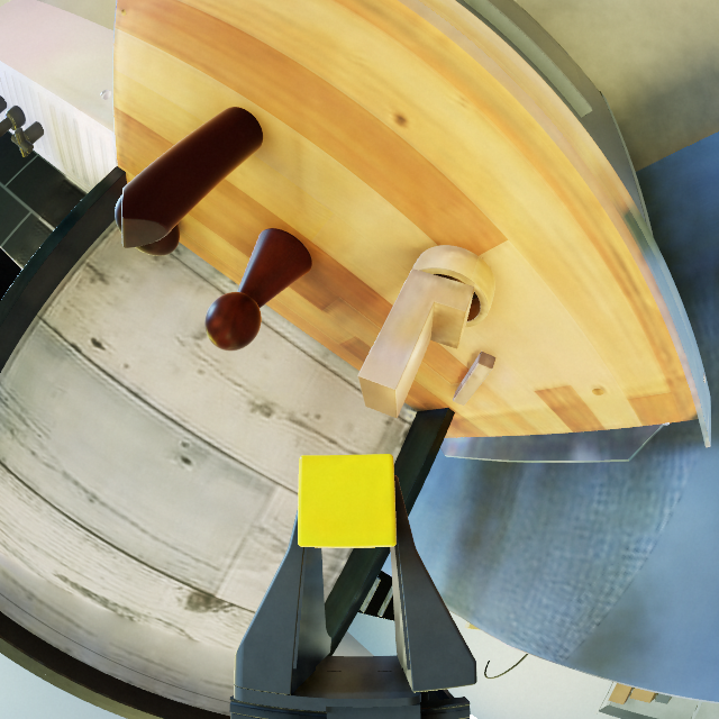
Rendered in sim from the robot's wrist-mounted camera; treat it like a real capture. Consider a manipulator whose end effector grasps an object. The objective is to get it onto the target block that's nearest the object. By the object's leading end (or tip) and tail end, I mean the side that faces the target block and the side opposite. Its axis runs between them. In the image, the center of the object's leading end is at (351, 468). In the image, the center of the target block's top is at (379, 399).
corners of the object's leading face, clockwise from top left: (298, 454), (393, 452), (387, 476), (324, 477)
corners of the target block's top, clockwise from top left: (356, 376), (396, 390), (398, 419), (365, 407)
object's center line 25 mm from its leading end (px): (352, 532)
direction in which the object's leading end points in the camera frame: [-0.02, -0.90, 0.43]
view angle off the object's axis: 81.8°
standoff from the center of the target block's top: 28 mm
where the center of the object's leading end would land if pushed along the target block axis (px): (381, 404)

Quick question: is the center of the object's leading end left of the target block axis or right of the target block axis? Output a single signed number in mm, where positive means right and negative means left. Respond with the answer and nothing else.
+2

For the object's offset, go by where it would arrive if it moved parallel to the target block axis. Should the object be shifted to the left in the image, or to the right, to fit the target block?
It should be shifted to the left.

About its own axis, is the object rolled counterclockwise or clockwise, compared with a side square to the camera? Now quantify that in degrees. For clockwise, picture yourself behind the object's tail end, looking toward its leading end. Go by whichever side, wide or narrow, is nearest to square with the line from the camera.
counterclockwise, 3.6°

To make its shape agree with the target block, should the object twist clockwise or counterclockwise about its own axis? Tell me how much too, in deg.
counterclockwise, 5.3°

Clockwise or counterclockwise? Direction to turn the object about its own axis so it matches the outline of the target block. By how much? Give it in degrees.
counterclockwise, 5.3°
